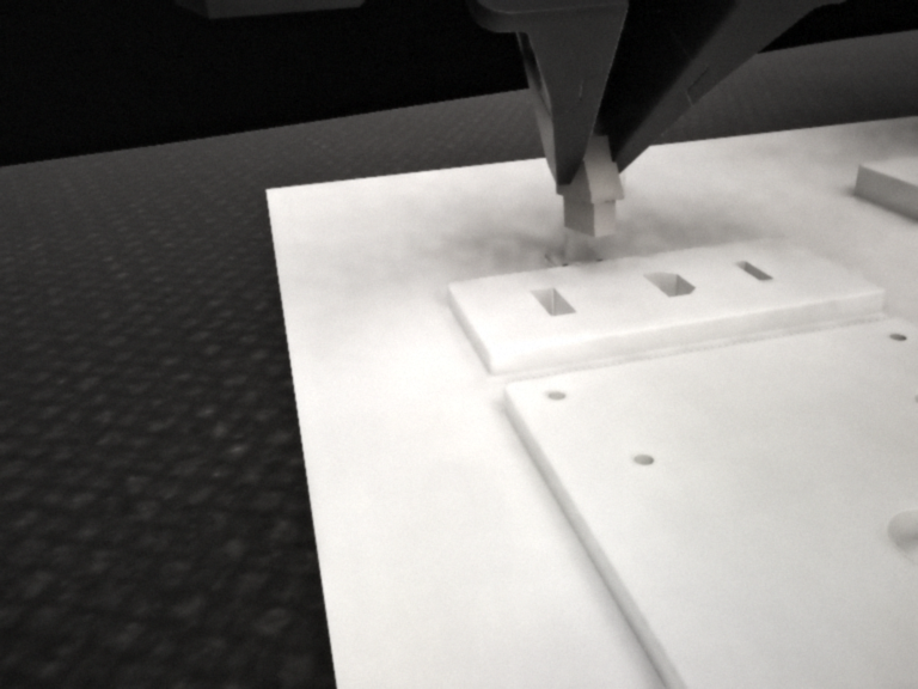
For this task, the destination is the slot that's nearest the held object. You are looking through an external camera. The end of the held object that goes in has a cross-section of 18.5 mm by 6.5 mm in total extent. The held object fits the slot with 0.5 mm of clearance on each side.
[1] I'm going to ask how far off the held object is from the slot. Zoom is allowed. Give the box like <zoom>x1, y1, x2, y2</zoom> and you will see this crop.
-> <zoom>420, 90, 710, 380</zoom>
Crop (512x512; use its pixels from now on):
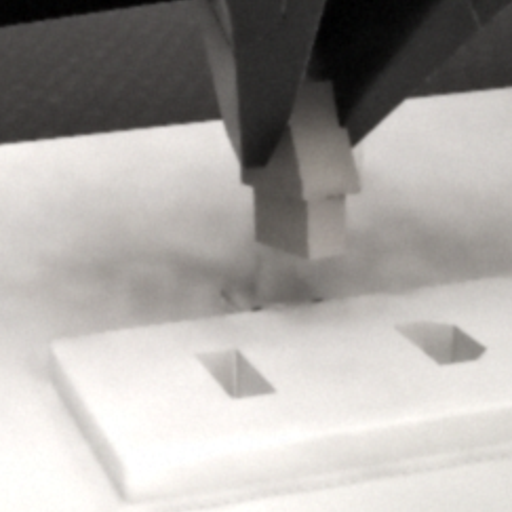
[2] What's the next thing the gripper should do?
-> Swing the held object's back end 3° to the right and 7° toward the viewer, pivoting on its lower end. Twist it 6° clockwise, as seen from its back end. Shift the held object 10.2 mm to the left and 4.3 mm toward the viewer. Then guide it straight in.
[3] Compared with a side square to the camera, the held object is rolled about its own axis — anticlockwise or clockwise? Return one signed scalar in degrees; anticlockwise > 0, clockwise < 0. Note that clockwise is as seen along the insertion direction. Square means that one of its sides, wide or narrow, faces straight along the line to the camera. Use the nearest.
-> 27
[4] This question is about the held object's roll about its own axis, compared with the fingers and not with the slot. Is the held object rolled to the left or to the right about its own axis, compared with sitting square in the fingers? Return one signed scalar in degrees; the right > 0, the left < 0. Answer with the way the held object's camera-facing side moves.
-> 7
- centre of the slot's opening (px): [234, 371]
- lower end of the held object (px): [299, 247]
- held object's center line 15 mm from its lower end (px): [296, 152]
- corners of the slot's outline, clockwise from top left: [193, 352], [235, 346], [278, 391], [232, 398]
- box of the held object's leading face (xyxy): [255, 235, 347, 260]
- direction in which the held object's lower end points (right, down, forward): [0.09, 0.94, 0.33]
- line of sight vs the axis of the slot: 66°
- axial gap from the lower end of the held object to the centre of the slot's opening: 19.6 mm
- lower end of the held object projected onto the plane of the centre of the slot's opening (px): [297, 361]
